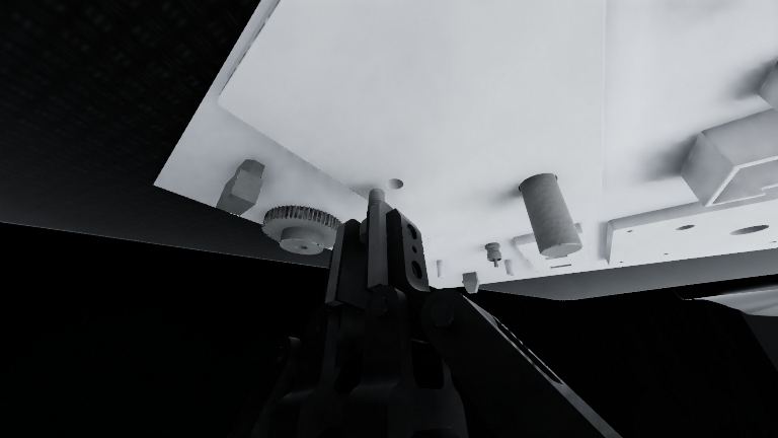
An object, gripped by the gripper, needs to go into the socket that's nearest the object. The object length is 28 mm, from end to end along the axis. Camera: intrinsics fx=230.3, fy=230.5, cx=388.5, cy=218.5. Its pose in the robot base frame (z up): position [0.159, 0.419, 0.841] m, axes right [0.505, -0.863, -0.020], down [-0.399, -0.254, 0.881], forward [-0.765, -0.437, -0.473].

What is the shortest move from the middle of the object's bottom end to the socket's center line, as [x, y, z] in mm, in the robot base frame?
[5.2, -7.1, 0.0]
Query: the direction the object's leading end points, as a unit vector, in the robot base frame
[-0.16, -0.10, -0.98]
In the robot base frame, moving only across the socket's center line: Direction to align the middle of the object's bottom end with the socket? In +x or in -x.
+x
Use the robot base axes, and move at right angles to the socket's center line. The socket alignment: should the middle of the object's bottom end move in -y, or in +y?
-y
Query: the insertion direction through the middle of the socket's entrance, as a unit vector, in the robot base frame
[0.00, 0.00, -1.00]
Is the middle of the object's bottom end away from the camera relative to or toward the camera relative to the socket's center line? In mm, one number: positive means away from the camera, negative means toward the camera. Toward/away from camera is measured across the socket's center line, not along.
+1.2
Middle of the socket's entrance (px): [394, 184]
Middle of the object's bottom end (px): [377, 193]
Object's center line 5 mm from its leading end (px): [376, 201]
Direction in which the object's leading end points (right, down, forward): [0.03, -0.78, 0.63]
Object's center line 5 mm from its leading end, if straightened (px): [376, 202]
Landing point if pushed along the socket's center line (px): [377, 185]
